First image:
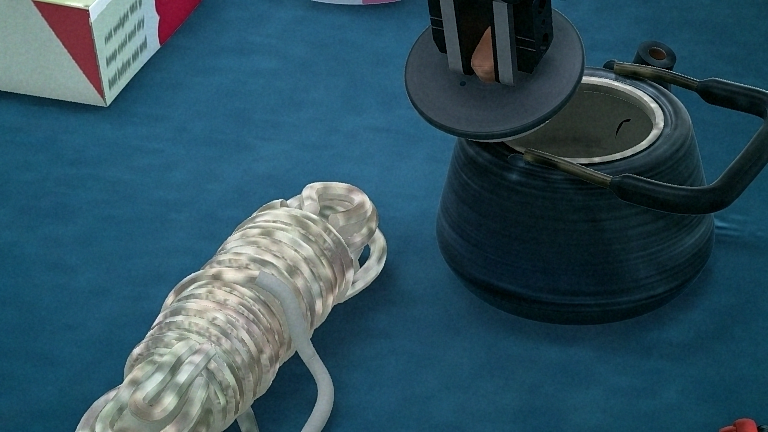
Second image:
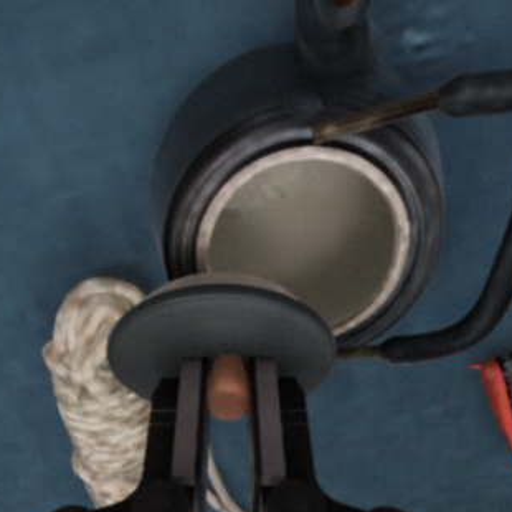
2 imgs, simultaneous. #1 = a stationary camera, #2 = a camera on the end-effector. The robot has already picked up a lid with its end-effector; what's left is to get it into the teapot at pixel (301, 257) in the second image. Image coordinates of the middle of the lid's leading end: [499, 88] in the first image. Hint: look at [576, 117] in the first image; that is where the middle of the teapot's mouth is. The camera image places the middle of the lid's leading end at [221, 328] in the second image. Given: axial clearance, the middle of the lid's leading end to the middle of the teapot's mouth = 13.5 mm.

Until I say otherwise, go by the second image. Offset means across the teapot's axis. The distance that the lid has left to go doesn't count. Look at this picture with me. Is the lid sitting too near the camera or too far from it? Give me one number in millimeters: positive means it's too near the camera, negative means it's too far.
-11.7 mm

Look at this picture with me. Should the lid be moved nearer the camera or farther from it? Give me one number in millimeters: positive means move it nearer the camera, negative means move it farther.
+11.7 mm

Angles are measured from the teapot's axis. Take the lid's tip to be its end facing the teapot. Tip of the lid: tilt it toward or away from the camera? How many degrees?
Away, 21.4°

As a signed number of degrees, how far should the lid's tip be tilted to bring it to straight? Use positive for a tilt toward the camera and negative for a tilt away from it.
-21.4°

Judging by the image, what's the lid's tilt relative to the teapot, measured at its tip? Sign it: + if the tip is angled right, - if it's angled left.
2.6°

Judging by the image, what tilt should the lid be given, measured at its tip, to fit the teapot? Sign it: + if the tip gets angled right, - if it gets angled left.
-2.6°
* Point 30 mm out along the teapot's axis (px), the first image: [578, 40]
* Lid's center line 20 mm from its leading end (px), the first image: [490, 49]
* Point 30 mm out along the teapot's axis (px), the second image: [314, 314]
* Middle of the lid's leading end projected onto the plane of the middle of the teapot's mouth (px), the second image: [221, 303]
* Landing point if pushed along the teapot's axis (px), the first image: [499, 122]

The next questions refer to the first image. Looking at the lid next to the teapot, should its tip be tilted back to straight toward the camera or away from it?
Its tip should be tilted back toward the camera.

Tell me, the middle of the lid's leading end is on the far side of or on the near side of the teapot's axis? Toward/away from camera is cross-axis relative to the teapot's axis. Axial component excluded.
Near side

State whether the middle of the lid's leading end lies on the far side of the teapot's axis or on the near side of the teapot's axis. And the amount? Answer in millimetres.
Near side, 4.0 mm
